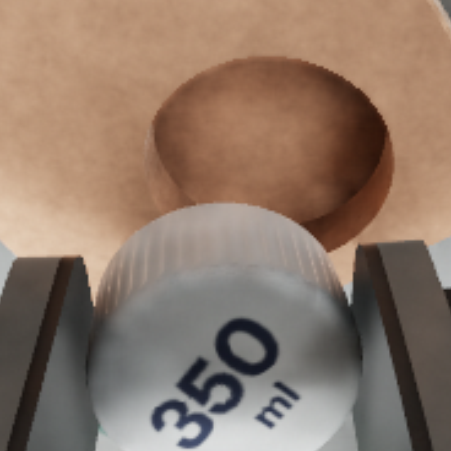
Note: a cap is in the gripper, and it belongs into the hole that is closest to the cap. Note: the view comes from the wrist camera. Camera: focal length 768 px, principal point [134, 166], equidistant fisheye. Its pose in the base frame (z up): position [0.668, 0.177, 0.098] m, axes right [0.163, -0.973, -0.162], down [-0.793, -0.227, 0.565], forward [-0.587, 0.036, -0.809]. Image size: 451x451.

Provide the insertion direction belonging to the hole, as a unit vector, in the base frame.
[0.00, 0.00, -1.00]
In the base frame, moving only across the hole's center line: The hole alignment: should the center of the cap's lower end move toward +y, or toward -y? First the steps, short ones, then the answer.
Move to the right ≈ 4.7 mm, along [0.19, -0.98, 0.00]
Move away from the viewer ≈ -10.3 mm, along [-0.98, -0.19, 0.00]
y: 4.7 × -0.98 + -10.3 × -0.19 = -2.6 mm
Final answer: -y
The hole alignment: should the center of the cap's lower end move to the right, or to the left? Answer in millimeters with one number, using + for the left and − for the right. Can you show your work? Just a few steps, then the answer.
Leading end at [219, 314], hole at [268, 170]
Gap along the axis ≈ 15.9 mm
Pushed straight in, it lands at [228, 230]
Its miss has a component of 35.5 px to the left
Scale that way ≈ 7.62 px/mm
Offset = 35.5 / 7.62 = 4.7 mm
Final answer: -4.7
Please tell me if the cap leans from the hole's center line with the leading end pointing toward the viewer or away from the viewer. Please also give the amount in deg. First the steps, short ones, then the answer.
If it were straight, the cap would be seen about 46° from end-on
It's seen about 33° from end-on
Its back end leans 46 - 33 = 13° toward the viewer, so its leading end points away from the viewer
Final answer: 13° away
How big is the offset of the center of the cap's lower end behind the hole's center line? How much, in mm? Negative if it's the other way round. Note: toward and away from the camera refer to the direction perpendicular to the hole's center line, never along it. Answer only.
10.3
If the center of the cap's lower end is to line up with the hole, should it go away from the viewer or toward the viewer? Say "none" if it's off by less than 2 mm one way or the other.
toward
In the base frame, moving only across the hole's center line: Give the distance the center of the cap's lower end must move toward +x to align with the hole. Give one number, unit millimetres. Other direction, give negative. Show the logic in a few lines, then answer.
Move to the right ≈ 4.7 mm, along [0.19, -0.98, 0.00]
Move away from the viewer ≈ -10.3 mm, along [-0.98, -0.19, 0.00]
x: 4.7 × 0.19 + -10.3 × -0.98 = 11.0 mm
Final answer: 11.0
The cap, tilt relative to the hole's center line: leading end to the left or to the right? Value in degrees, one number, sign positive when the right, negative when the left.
-7
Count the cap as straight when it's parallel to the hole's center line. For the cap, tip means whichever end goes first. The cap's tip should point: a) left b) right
b
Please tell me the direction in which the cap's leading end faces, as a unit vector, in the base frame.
[-0.24, 0.08, -0.97]
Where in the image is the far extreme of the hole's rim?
[259, 264]
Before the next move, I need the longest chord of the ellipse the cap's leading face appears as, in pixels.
246
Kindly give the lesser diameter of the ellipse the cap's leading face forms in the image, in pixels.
205
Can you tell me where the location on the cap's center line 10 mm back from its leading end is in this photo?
[224, 364]
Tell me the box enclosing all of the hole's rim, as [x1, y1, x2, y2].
[143, 57, 394, 264]
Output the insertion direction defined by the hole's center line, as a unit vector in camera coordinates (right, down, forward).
[0.16, -0.57, 0.81]
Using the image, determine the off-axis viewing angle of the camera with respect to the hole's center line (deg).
35
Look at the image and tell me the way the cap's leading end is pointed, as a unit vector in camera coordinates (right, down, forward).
[0.04, -0.38, 0.93]
